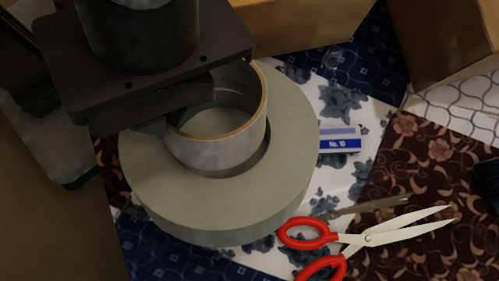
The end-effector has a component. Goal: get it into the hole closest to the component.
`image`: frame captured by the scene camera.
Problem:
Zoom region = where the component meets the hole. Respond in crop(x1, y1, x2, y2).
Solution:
crop(100, 10, 330, 240)
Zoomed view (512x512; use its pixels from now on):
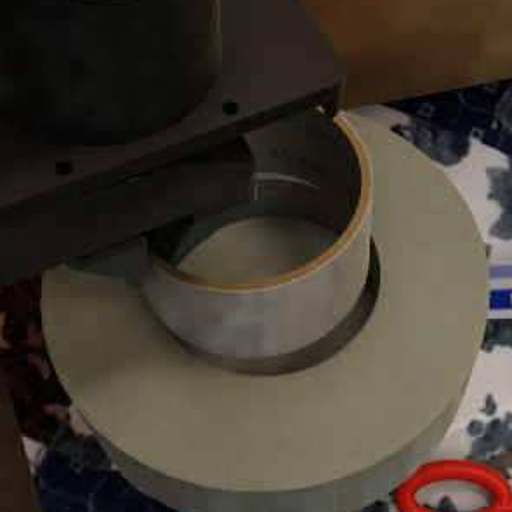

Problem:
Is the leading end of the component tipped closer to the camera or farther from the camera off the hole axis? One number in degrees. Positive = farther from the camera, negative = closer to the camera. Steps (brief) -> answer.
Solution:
Leading end at (255, 255)
30 mm back along its center line: (248, 207)
If it were straight, that would be at (249, 208)
The difference has a component of 1.1 px farther from the camera
At about 2.46 px/mm, that's 1.1 / 2.46 = 0.4 mm
Its rear end leans asin(0.4 / 30) = 1° that way, so its leading end points closer to the camera
=> -1

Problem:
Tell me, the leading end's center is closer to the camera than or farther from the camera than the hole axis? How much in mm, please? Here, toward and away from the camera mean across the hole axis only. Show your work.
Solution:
Leading end at (255, 255), hole at (266, 271)
Gap along the axis ≈ 7.6 mm
Pushed straight in, it lands at (257, 266)
Its miss has a component of 6.4 px farther from the camera
Scale that way ≈ 2.31 px/mm
Offset = 6.4 / 2.31 = 2.8 mm
=> 2.8 mm farther
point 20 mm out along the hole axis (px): (263, 242)
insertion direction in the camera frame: [0.00, 0.49, 0.87]
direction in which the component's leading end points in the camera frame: [0.01, 0.50, 0.86]
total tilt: 1°
